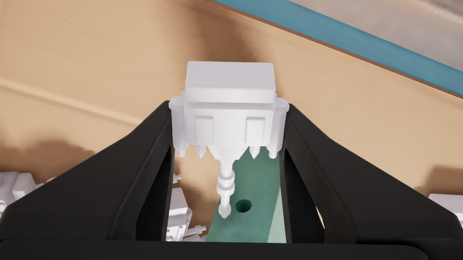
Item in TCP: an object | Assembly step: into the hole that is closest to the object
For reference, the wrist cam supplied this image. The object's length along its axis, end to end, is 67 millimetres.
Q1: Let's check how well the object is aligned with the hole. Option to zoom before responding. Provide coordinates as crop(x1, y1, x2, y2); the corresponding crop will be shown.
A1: crop(140, 140, 260, 260)
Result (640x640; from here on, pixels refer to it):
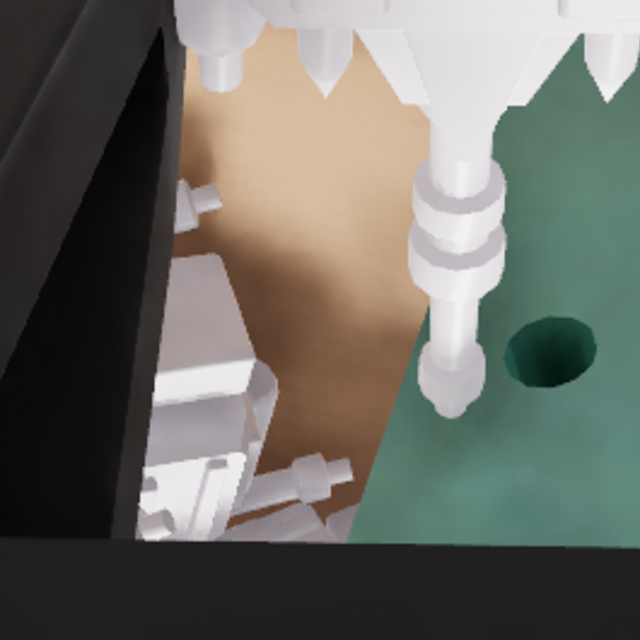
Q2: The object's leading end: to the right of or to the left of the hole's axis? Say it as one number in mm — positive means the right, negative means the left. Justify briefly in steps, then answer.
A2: Leading end at x=450, y=405, hole at x=550, y=351
Gap along the axis ≈ 3.1 mm
Pushed straight in, it lands at x=460, y=435
Its miss has a component of 110.6 px to the left
Scale that way ≈ 14.39 px/mm
Offset = 110.6 / 14.39 = 7.7 mm
Final answer: -7.7
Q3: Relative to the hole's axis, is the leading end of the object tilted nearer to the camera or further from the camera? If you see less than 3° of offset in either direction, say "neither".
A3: Further
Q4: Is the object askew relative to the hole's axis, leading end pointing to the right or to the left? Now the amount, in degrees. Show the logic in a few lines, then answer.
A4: Leading end at x=450, y=405
30 mm back along its center line: x=462, y=97
If it were straight, that would be at x=348, y=83
The difference has a component of 105.1 px to the right
At about 16.43 px/mm, that's 105.1 / 16.43 = 6.4 mm
Its back end leans asin(6.4 / 30) = 12° that way, so its leading end points to the left
Final answer: Left, 12°
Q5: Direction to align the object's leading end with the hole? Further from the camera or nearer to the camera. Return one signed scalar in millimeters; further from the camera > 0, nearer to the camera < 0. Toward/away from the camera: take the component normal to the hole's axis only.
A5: 5.1
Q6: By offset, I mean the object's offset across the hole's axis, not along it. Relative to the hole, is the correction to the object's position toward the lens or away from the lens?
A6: Away from the lens
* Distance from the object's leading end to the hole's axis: 9.2 mm
